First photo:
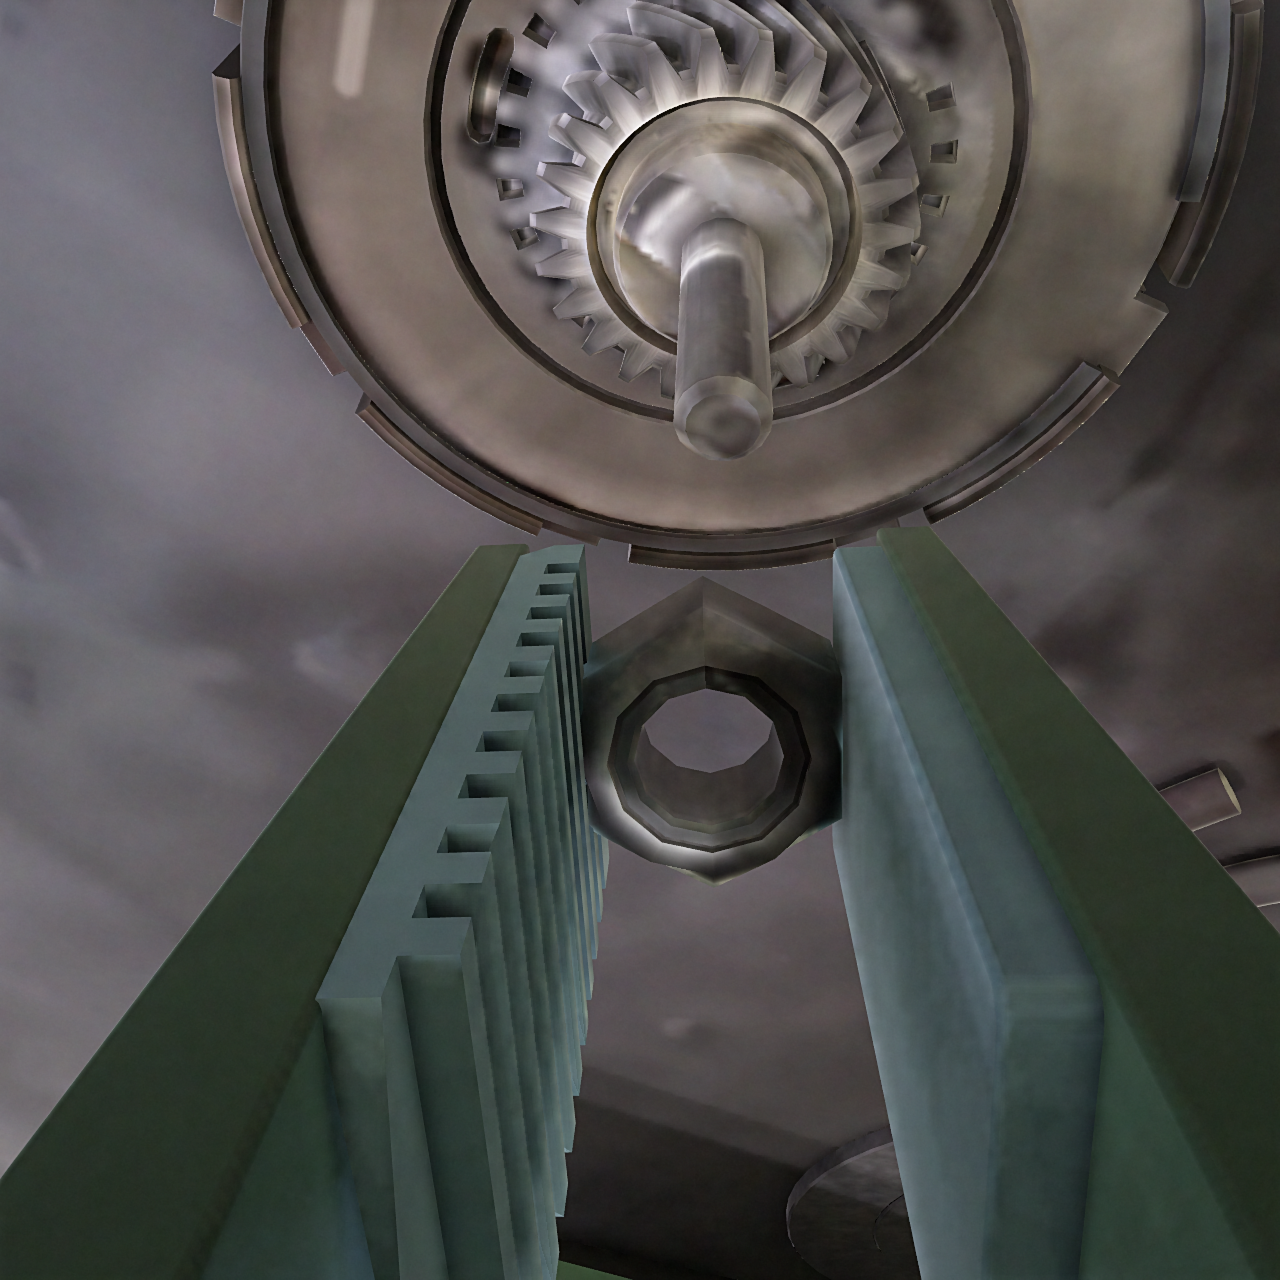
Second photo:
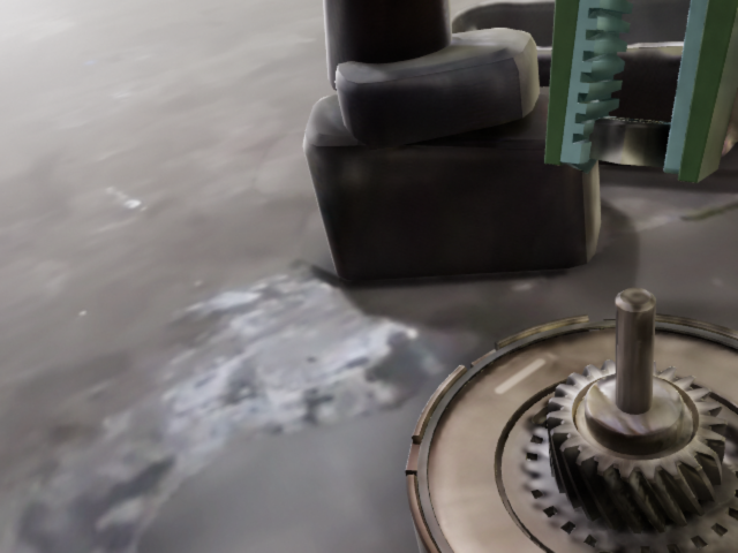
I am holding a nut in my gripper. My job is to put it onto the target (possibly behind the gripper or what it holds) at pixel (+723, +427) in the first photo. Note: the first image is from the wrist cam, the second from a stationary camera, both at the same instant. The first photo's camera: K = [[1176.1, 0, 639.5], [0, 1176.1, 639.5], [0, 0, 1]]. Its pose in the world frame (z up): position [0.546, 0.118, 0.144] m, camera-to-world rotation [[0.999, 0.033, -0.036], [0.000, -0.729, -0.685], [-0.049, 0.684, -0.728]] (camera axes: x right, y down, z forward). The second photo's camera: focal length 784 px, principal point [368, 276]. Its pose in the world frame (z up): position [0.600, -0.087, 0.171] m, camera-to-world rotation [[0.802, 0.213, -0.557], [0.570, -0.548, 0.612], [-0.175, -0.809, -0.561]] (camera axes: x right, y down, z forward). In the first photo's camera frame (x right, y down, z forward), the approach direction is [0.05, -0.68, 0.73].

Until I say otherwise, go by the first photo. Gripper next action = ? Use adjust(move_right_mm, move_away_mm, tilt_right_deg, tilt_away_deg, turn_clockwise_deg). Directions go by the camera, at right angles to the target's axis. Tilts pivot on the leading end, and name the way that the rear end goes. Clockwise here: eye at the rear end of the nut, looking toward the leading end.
adjust(1.1, 0.0, -1, 24, 0)
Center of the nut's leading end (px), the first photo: [707, 711]
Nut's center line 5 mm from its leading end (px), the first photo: [708, 740]
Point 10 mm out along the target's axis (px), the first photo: [723, 492]
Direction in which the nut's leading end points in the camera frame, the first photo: [0.05, -0.32, 0.95]
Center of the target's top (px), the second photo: [635, 296]
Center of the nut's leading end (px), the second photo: [632, 161]
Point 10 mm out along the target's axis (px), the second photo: [636, 261]
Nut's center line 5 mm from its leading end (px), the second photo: [636, 137]
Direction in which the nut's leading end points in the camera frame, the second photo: [-0.07, 0.96, 0.26]
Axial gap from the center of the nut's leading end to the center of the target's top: 35.5 mm
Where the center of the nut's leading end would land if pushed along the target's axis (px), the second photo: [630, 295]
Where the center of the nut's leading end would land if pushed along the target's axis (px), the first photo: [710, 427]
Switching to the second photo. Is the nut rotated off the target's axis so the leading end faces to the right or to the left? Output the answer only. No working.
Left
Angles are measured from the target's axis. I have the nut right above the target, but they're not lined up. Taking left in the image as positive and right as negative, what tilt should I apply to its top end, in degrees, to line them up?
7.8°
